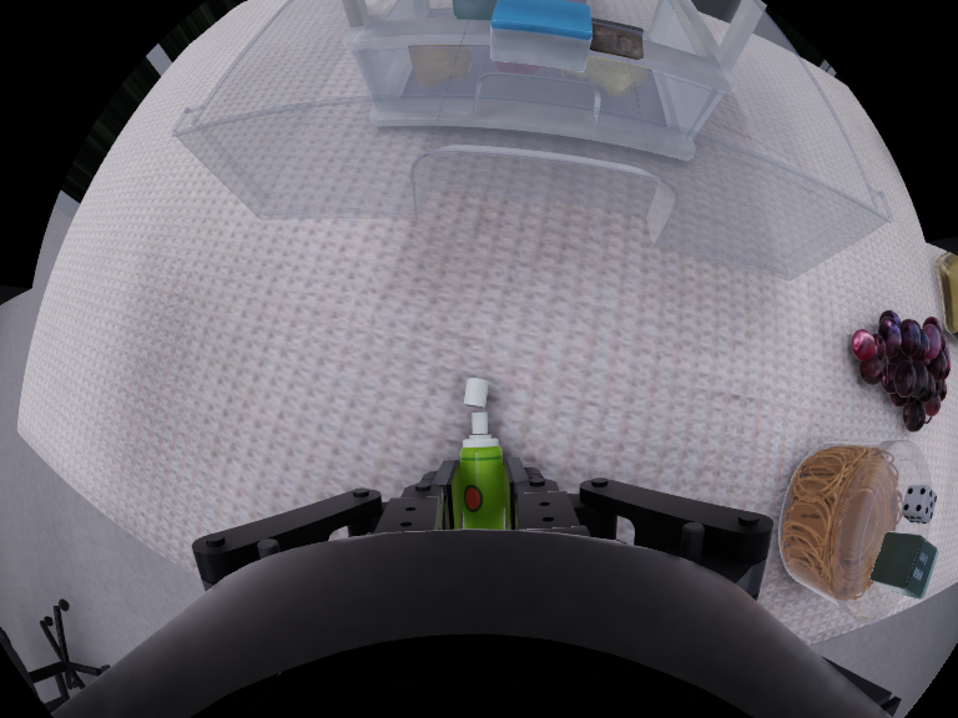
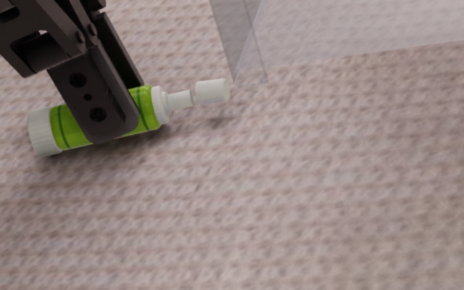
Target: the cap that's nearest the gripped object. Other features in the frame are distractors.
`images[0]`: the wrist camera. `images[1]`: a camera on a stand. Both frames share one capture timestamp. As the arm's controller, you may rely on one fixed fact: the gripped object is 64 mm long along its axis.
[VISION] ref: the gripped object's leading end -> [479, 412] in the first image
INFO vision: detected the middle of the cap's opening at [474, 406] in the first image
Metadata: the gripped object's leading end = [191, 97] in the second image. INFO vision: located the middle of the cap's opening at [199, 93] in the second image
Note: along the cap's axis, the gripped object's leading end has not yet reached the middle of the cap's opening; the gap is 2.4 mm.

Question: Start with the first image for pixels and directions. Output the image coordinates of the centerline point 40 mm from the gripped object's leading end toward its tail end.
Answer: [483, 506]

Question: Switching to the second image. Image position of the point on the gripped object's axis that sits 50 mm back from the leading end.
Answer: [68, 126]

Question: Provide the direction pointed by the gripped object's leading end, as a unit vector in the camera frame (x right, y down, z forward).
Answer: [0.96, -0.22, -0.15]

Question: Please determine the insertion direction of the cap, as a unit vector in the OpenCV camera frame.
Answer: [0.95, -0.11, -0.30]

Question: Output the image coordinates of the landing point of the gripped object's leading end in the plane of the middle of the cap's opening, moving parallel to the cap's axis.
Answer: [197, 96]

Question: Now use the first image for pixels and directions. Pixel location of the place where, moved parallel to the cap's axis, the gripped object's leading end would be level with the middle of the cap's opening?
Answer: [480, 406]

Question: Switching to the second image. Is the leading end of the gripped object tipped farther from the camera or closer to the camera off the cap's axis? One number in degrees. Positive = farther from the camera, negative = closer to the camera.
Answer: 9

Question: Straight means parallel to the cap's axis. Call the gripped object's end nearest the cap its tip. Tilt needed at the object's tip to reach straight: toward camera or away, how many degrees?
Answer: Toward, 9°

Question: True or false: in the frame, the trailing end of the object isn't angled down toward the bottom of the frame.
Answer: False

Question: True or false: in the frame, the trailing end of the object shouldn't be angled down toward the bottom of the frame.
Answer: True

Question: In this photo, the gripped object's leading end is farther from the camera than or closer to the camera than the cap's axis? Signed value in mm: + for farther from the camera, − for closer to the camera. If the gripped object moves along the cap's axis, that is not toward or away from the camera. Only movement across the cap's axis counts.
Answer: -2.2

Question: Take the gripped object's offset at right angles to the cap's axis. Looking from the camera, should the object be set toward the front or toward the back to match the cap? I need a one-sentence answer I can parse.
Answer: It should be set toward the back.

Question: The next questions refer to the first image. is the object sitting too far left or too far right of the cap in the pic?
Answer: too far right

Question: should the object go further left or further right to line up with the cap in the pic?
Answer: further left
